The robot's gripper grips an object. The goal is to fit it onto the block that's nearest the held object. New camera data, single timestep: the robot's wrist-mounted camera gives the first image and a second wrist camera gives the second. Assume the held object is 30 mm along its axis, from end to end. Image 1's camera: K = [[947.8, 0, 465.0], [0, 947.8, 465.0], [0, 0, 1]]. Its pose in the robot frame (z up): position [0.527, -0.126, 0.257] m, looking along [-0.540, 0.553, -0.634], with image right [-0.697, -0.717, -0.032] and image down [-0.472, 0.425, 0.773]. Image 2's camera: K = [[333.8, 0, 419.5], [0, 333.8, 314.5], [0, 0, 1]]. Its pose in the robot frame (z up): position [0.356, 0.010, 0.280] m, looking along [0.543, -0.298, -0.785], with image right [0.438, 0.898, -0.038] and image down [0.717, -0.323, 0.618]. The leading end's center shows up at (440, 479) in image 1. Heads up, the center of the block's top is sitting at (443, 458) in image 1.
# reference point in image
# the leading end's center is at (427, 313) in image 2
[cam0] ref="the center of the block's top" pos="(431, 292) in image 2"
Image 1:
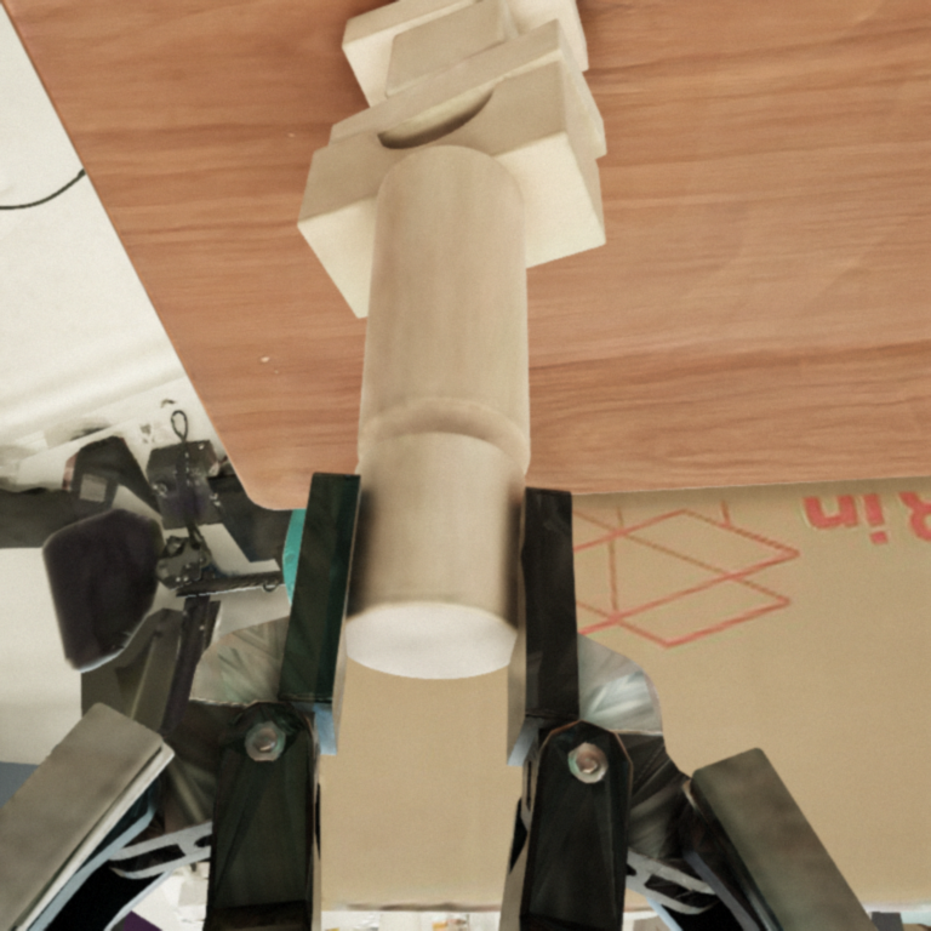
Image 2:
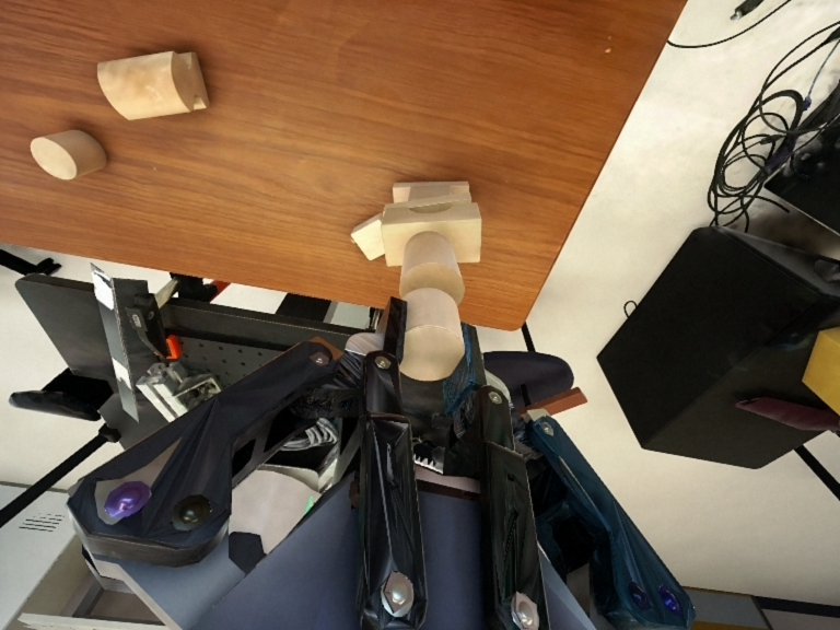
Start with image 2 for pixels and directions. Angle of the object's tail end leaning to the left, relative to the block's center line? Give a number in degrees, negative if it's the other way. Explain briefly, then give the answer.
Leading end at (427, 313)
30 mm back along its center line: (428, 355)
If it were straight, that would be at (425, 360)
The difference has a component of 2.9 px to the right
At about 2.54 px/mm, that's 2.9 / 2.54 = 1.1 mm
Its tail end leans asin(1.1 / 30) = 2° that way, so its leading end points to the left
=> -2
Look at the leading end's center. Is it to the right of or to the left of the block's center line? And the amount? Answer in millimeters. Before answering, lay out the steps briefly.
Leading end at (427, 313), block at (431, 292)
Gap along the axis ≈ 9.7 mm
Pushed straight on, it lands at (427, 301)
Its miss has a component of 3.9 px to the left
Scale that way ≈ 2.06 px/mm
Offset = 3.9 / 2.06 = 1.9 mm
=> left, 1.9 mm
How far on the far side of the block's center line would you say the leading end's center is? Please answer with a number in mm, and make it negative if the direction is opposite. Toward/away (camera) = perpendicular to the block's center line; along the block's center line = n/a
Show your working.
Image 2: leading end at (427, 313), block at (431, 292)
Image 1: leading end at (440, 479), block at (443, 458)
Let g be the gap along the axis, d the offset away from image 2's camera, and s the offset to the right in image 2
s ≈ -1.9 mm
In image 2 it looks 10.2 mm out along the axis: 0.56 g + 0.83 d + 0.01 s = 10.2
In image 1 it looks 3.5 mm out along the axis: 0.77 g - 0.6 d + 0.23 s = 3.5
Solving: g = 9.6 mm, d = 5.8 mm
=> 5.8
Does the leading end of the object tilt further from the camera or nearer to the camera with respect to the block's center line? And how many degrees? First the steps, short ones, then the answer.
If it were straight, the object would be seen about 38° from end-on
It's seen about 33° from end-on
Its tail end leans 38 - 33 = 5° nearer to the camera, so its leading end points further from the camera
=> further, 5 degrees
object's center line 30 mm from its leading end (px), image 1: (429, 645)
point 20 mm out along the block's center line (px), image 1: (438, 550)
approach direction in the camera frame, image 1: [0.03, -0.77, 0.63]
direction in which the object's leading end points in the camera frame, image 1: [0.04, -0.83, 0.56]
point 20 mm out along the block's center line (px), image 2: (431, 318)
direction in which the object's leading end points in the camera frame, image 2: [0.00, -0.55, 0.84]
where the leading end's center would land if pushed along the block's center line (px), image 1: (443, 436)
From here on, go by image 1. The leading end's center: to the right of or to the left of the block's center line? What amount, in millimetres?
left, 0.3 mm
